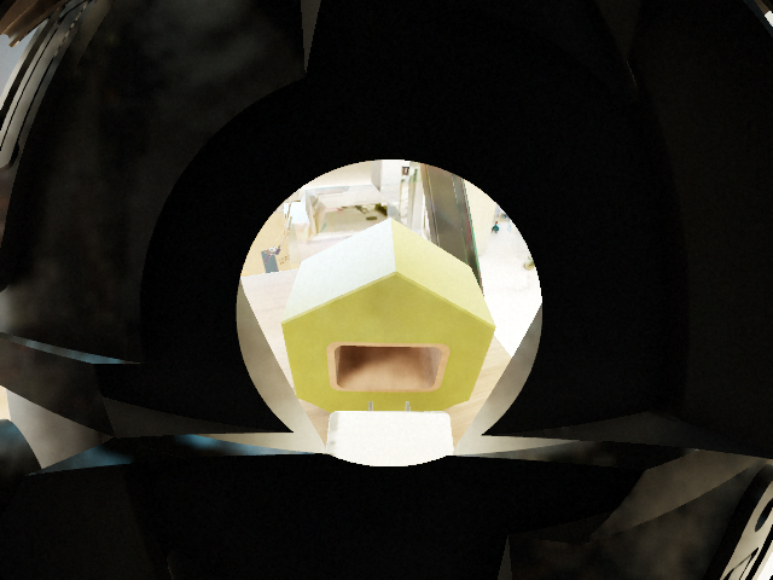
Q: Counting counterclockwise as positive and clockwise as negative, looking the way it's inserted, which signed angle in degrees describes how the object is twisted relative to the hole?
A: 2°
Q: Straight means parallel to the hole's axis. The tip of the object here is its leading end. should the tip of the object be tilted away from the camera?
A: yes
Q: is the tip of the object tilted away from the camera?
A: no
